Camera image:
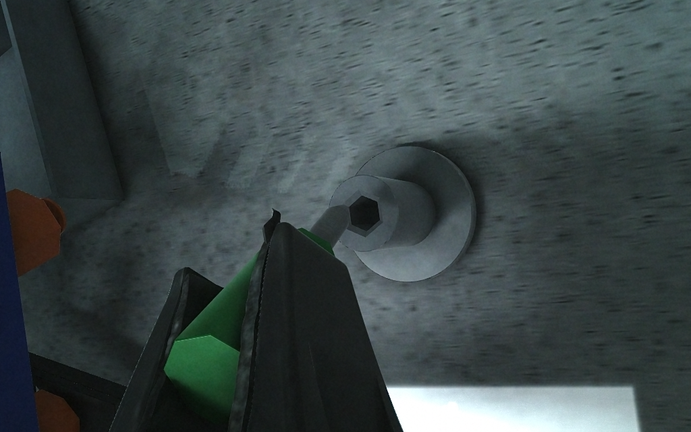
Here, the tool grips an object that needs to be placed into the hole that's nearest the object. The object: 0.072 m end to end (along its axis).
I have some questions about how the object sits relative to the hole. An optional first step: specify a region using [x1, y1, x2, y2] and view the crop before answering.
[300, 140, 440, 280]
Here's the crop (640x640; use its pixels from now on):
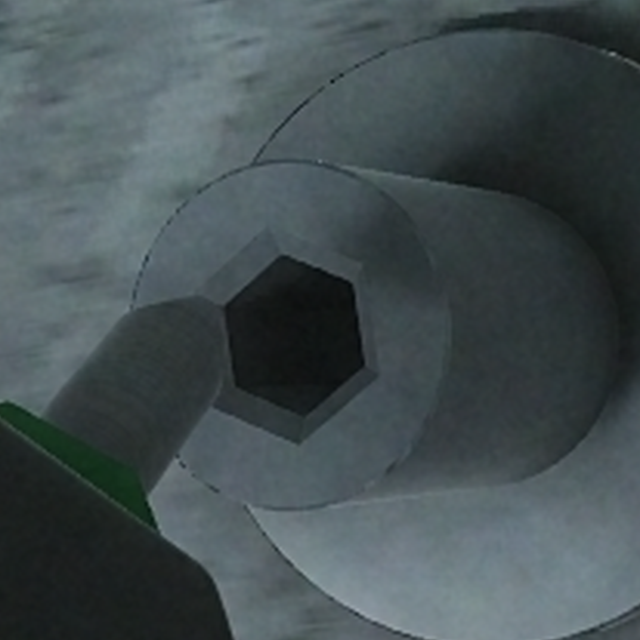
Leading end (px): (197, 318)
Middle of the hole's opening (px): (283, 335)
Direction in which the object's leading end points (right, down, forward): [0.27, -0.37, 0.89]
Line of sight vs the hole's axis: 24.7°
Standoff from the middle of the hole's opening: 12 mm
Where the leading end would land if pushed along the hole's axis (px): (287, 321)
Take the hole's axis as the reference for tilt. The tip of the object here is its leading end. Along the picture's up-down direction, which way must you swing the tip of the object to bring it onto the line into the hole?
Downward
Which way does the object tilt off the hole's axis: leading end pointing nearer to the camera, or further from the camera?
Further
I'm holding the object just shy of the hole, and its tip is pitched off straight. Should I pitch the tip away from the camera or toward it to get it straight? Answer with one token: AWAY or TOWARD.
TOWARD
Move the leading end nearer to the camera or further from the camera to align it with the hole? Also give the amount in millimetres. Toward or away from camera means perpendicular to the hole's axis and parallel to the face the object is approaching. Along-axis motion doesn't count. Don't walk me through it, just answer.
0 mm
